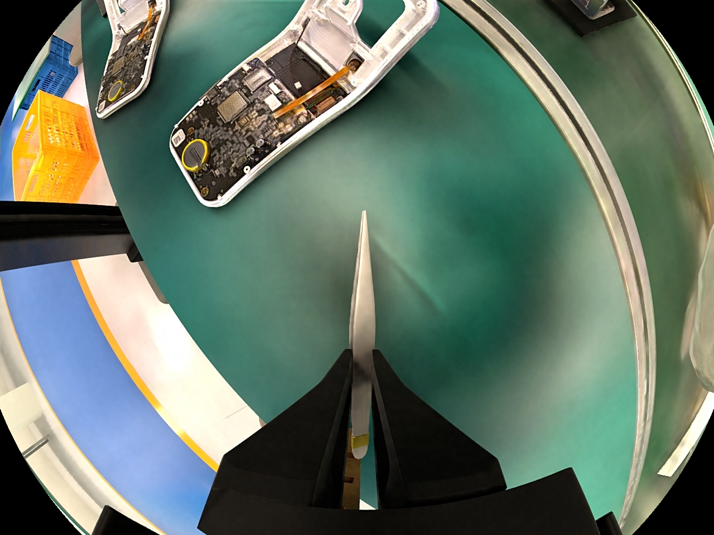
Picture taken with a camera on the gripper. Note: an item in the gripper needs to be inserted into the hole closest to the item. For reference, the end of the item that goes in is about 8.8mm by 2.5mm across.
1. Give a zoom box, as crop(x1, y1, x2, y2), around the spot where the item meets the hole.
crop(290, 410, 390, 510)
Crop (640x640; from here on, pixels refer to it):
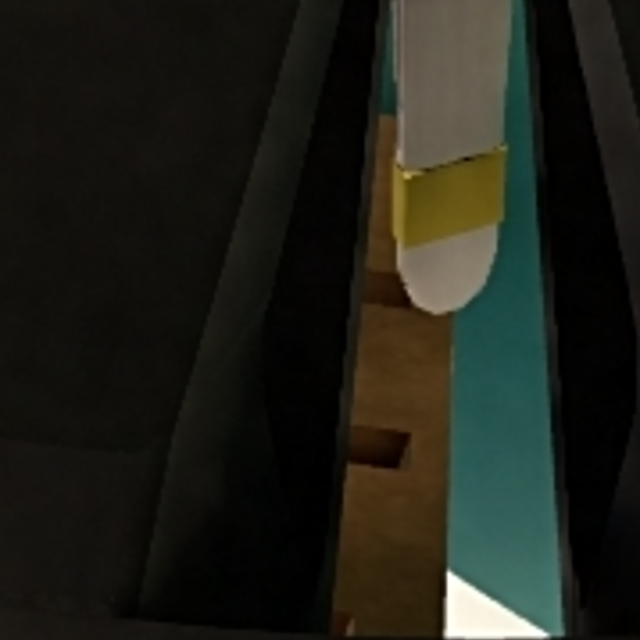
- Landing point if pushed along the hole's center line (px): [406, 413]
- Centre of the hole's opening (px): [347, 443]
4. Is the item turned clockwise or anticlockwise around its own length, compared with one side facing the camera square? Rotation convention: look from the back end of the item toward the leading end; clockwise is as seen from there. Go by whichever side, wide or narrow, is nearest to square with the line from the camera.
Anticlockwise
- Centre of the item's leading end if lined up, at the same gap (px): [384, 332]
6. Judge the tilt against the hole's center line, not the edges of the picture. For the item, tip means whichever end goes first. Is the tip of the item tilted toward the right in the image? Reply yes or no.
yes
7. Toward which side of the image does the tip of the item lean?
Right
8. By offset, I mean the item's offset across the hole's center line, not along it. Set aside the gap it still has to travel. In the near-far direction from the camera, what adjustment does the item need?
Move it nearer the camera.
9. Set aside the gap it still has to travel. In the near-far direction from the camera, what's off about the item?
It's too far from the camera.
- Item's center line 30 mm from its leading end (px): [448, 53]
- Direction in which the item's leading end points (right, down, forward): [0.00, 0.99, 0.14]
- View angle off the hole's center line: 38°
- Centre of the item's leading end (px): [446, 302]
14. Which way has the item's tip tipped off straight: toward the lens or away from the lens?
Away from the lens, by 4°.
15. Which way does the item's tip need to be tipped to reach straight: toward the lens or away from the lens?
Toward the lens, by 4°.
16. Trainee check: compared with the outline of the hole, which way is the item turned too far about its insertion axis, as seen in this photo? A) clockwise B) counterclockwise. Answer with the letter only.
B
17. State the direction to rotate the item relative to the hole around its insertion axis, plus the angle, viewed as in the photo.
clockwise, 25°
